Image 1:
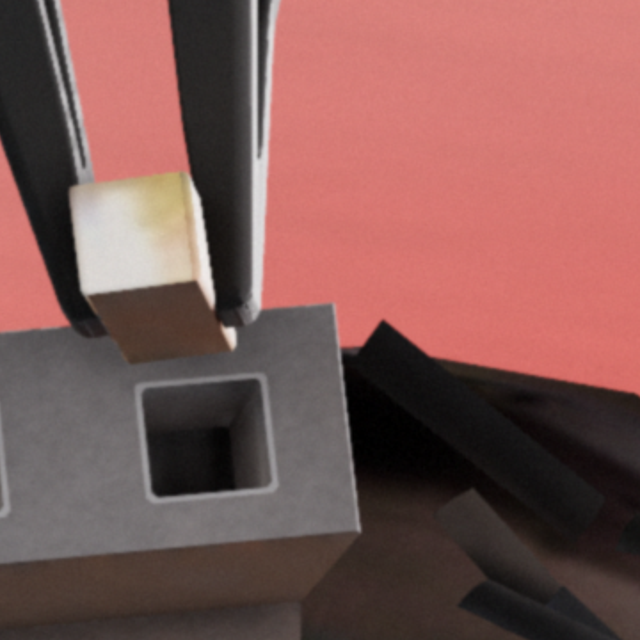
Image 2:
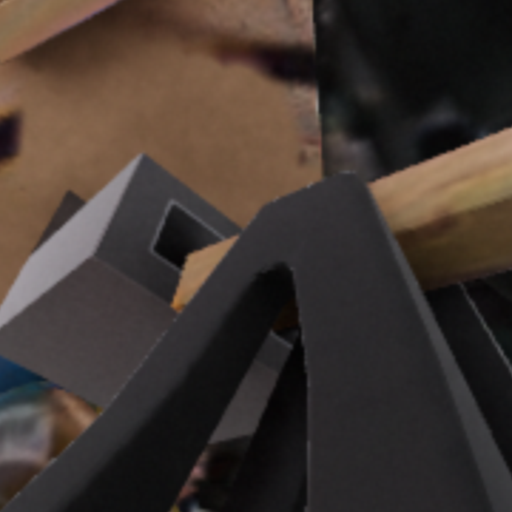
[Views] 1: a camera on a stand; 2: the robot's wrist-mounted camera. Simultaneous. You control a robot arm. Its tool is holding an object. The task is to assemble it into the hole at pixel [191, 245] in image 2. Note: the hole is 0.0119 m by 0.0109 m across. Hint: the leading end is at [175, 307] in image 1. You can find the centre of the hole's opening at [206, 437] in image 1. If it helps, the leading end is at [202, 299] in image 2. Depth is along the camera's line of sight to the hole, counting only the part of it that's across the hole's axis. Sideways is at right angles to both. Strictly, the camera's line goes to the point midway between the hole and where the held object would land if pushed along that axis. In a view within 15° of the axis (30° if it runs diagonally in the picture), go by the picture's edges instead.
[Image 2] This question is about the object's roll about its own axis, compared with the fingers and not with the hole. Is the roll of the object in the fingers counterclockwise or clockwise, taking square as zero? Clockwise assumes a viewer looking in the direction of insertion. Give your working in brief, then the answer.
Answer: Across its leading end, its midline runs from [178, 279] to [225, 319]
Square in the fingers, that would run from [177, 280] to [226, 318]
So it's rolled about 2° clockwise
=> Clockwise

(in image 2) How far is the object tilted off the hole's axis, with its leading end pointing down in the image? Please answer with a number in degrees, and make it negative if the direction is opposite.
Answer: -8

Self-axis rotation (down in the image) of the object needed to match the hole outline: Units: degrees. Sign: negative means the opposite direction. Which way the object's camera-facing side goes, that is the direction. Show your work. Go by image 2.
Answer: Across its leading end, its midline runs from [178, 279] to [225, 319]
Matched to the hole, that would run from [178, 278] to [225, 319]
So it's rolled about 1° down in the image
=> -1

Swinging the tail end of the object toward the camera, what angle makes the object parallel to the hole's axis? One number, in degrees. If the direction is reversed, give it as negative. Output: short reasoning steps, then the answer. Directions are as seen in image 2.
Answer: Leading end at [202, 299]
30 mm back along its center line: [382, 241]
If it were straight, that would be at [355, 219]
The difference has a component of 15.2 px away from the camera
At about 4.47 px/mm, that's 15.2 / 4.47 = 3.4 mm
Its tail end leans asin(3.4 / 30) = 7° that way, so its leading end points toward the camera
=> 7

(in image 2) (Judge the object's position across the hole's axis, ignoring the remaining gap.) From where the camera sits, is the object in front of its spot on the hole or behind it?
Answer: in front

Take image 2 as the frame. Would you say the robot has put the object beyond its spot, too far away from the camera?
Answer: No

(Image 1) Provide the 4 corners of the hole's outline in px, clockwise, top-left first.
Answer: [140, 388], [260, 377], [272, 487], [152, 498]

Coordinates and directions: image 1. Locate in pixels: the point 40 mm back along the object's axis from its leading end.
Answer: [141, 245]

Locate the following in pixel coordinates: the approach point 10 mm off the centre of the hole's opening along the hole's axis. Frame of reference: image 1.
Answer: [217, 421]

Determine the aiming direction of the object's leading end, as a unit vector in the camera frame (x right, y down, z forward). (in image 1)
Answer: [0.05, 0.09, 0.99]

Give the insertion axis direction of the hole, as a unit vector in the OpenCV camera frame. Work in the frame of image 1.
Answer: [-0.13, 0.13, 0.98]

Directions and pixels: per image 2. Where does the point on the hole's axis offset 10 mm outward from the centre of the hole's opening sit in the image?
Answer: [228, 221]

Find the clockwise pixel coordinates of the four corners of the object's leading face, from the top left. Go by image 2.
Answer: [186, 253], [232, 293], [218, 346], [168, 307]

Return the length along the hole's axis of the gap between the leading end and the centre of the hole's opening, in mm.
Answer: 5.7 mm

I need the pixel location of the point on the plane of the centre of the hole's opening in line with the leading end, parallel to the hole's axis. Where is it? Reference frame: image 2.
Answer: [181, 311]

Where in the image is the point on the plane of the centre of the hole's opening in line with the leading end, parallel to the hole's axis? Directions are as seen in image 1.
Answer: [169, 318]

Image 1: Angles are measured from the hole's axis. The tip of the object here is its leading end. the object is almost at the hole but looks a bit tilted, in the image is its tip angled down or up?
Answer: its tip is angled up.

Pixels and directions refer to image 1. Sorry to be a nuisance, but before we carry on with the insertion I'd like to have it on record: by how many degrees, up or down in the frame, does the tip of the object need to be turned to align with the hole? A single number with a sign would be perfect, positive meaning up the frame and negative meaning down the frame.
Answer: -2°
